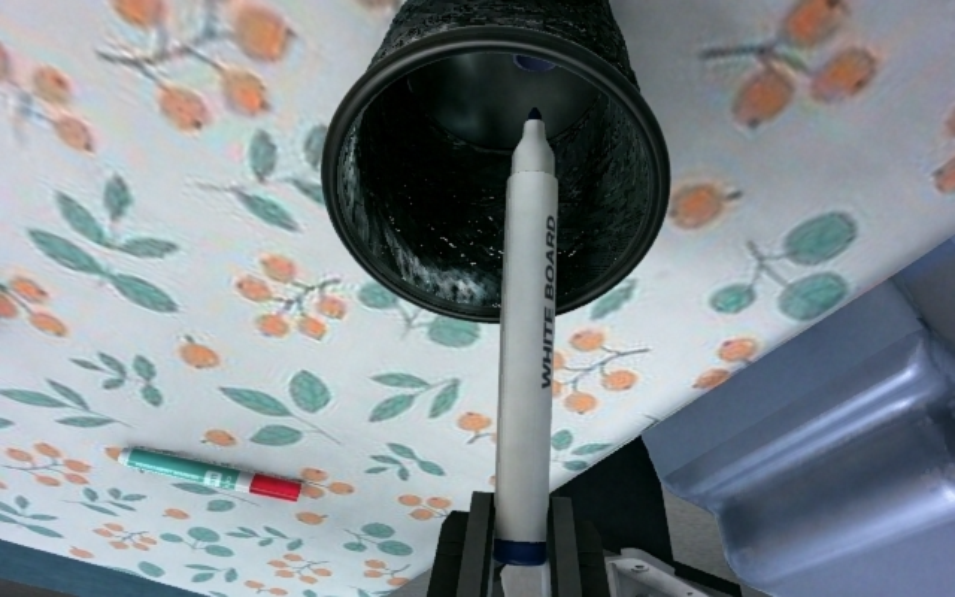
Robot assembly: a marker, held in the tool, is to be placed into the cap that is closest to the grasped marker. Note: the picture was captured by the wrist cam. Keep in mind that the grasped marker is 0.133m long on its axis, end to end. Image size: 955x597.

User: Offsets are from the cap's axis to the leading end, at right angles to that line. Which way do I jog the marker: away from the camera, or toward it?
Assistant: away
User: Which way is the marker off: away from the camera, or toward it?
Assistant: toward
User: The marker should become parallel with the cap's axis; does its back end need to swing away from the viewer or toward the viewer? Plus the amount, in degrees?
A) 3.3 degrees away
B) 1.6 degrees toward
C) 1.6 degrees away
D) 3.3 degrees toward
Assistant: A
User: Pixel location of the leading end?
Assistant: (534, 108)
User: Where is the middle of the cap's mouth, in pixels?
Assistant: (537, 57)
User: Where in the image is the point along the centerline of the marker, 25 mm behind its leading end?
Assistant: (532, 179)
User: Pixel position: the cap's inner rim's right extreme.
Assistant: (557, 57)
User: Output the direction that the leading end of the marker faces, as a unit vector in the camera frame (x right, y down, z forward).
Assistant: [0.06, -0.96, 0.28]
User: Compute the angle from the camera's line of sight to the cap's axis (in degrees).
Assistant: 54.2
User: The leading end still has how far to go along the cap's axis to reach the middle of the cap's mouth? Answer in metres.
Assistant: 0.0204 m
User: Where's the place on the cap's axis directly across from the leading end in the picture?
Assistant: (535, 113)
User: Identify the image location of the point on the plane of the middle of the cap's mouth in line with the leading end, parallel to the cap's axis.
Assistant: (536, 52)
